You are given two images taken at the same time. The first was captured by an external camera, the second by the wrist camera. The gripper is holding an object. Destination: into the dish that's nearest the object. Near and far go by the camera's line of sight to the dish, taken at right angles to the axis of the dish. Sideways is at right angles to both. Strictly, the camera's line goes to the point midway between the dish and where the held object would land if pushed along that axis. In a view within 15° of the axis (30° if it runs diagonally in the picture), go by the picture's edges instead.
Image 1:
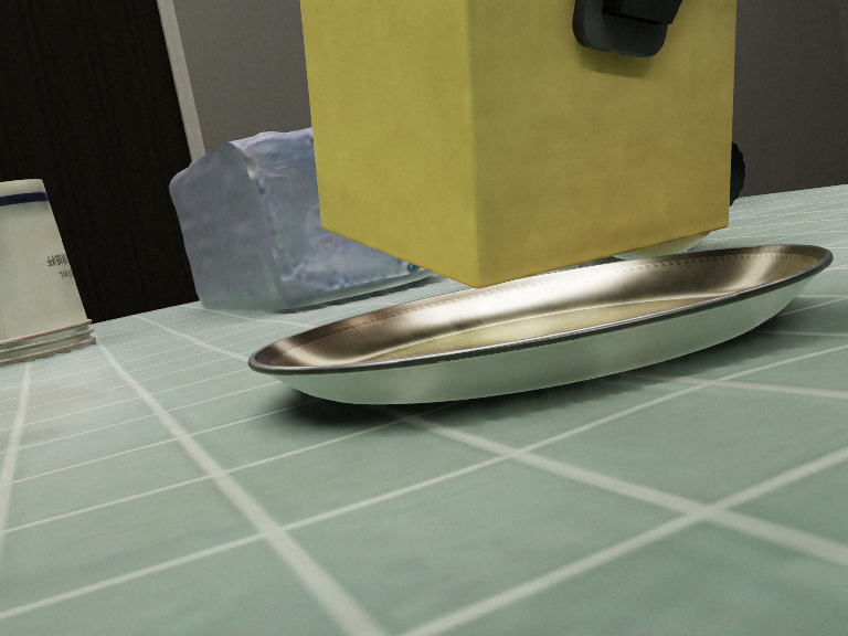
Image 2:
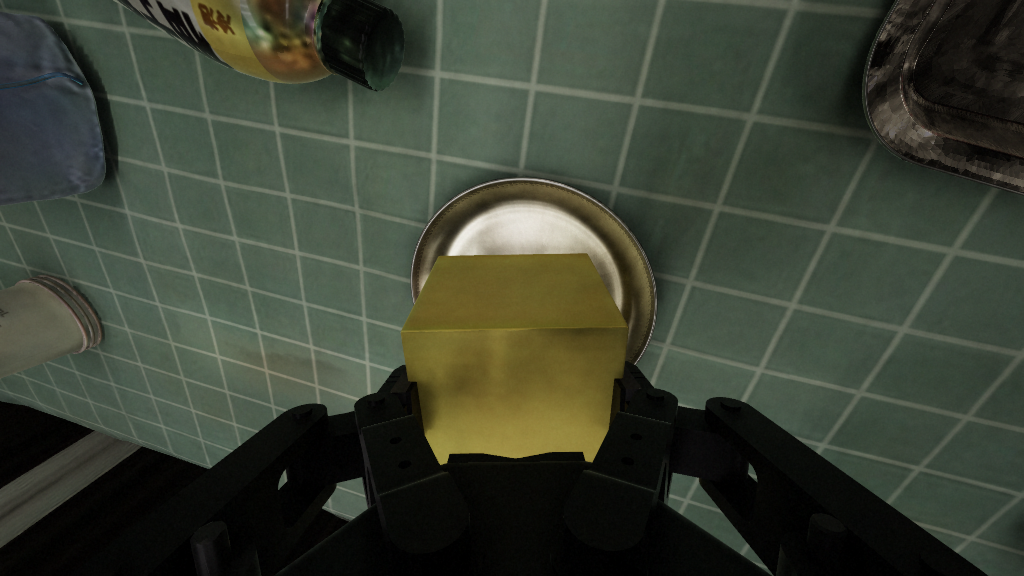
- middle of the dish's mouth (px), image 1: x=529, y=301
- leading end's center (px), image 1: x=515, y=228
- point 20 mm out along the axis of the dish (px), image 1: x=514, y=221
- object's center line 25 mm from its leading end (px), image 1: x=511, y=125
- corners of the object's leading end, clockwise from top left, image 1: x=320, y=229, x=541, y=186, x=730, y=228, x=476, y=291
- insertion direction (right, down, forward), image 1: [0.19, 0.98, 0.11]
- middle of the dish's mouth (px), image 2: x=523, y=305
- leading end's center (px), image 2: x=513, y=319
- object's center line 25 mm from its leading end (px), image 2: x=513, y=346
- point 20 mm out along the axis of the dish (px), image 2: x=514, y=322
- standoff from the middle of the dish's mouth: 18.0 mm
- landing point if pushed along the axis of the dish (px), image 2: x=521, y=303
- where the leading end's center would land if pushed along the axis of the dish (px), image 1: x=528, y=301
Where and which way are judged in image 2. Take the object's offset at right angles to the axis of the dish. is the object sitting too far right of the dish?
no
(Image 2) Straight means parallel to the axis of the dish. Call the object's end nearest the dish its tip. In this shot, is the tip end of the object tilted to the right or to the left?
It's tilted to the left.
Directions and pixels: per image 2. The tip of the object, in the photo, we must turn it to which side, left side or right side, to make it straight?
right
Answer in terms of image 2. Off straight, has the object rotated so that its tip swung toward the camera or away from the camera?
Away from the camera
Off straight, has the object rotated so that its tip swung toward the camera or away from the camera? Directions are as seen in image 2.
Away from the camera
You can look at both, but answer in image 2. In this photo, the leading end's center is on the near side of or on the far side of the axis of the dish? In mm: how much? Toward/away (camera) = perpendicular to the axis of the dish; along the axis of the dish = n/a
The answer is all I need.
0.2 mm to the near side
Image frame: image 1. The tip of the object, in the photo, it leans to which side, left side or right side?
left
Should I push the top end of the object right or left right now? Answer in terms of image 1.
Left
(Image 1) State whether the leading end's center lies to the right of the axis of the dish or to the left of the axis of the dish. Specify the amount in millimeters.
0.1 mm left
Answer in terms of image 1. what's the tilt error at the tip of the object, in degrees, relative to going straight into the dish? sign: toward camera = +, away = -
-12°
